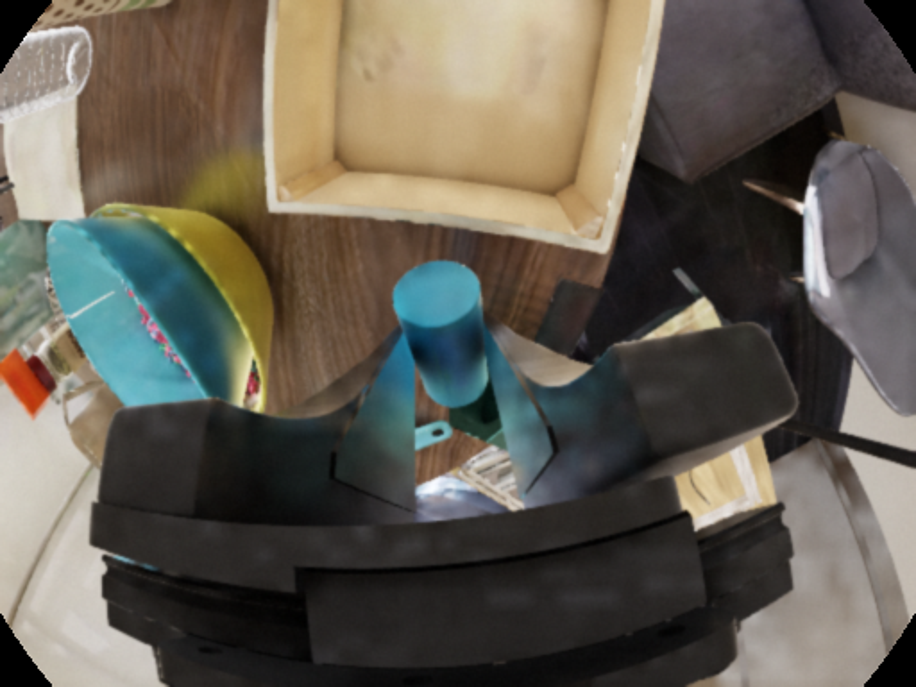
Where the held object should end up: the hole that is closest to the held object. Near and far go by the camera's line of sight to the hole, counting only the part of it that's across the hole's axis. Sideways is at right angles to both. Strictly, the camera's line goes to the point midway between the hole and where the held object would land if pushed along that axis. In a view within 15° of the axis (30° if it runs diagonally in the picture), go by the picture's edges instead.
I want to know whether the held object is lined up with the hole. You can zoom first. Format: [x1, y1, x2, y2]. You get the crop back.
[240, 120, 570, 450]
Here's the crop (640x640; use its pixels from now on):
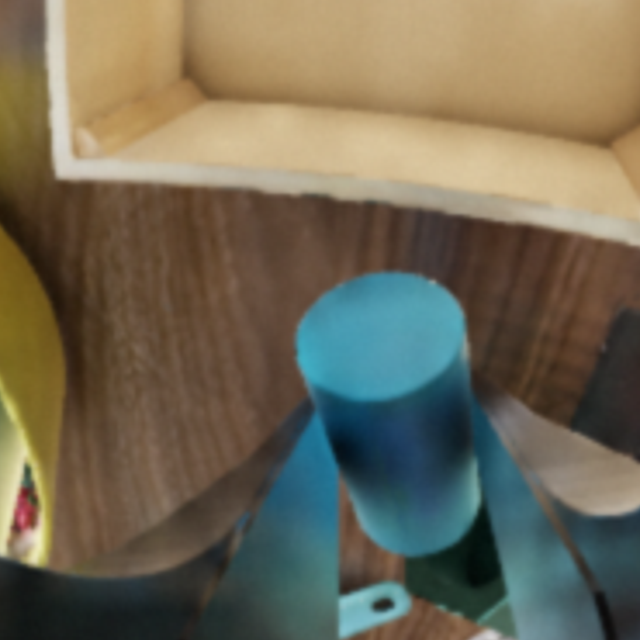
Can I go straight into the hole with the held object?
Not yet. Tilt the held object's rear end 20° down in the image and 14° farther from the camera, pivoting on its leading end. Shift the held object 1 mm up in the image and 1 mm farther from the camera. Then guide it straight in.
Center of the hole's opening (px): (472, 534)
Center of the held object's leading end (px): (417, 500)
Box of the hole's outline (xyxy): [423, 481, 523, 588]
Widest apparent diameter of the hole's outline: 111 px
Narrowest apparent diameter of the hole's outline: 94 px
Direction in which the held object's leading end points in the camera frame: [0.10, 0.56, 0.82]
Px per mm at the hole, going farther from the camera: 3.1
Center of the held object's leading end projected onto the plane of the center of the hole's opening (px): (472, 537)
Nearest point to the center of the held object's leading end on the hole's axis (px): (417, 497)
